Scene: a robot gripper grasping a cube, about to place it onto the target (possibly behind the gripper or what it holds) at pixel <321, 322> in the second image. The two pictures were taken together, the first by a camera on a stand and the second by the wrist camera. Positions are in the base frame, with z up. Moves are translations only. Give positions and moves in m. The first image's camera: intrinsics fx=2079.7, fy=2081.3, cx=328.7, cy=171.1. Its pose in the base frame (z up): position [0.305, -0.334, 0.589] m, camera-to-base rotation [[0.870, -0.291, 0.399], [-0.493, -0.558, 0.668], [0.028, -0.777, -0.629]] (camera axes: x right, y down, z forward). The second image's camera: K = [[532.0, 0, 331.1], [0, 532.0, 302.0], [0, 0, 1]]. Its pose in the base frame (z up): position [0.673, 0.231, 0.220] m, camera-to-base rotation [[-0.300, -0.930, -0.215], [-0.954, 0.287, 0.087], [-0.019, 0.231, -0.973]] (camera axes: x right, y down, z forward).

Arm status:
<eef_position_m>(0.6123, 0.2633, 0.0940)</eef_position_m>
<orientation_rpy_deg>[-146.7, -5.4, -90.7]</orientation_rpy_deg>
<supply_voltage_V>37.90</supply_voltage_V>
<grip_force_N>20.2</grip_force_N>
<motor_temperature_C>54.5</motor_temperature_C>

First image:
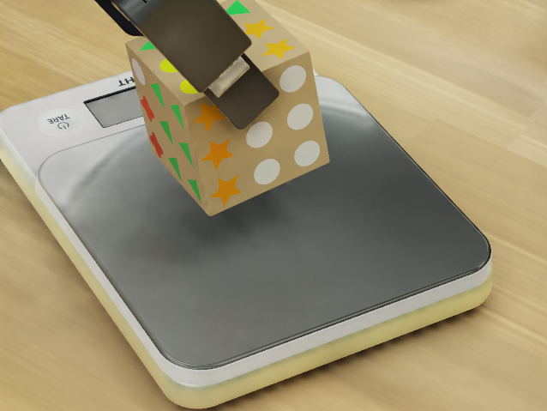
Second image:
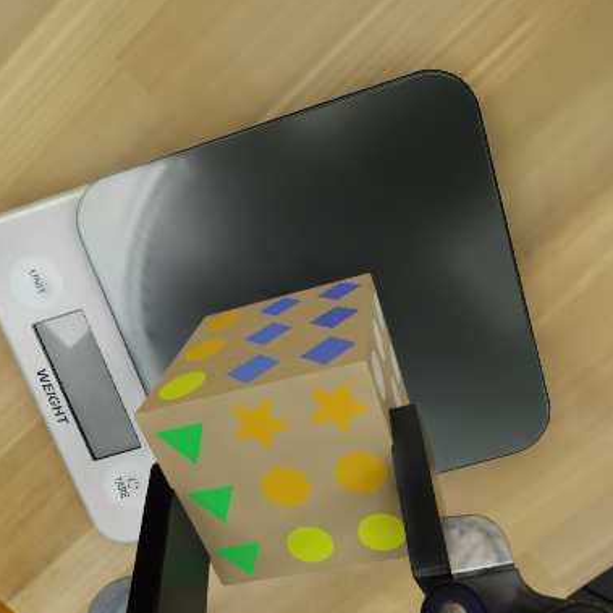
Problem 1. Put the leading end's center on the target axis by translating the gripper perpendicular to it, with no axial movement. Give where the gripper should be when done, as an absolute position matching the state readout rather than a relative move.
(0.6199, 0.2590, 0.0940)
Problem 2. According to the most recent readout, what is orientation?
[-146.7, -5.4, -90.7]
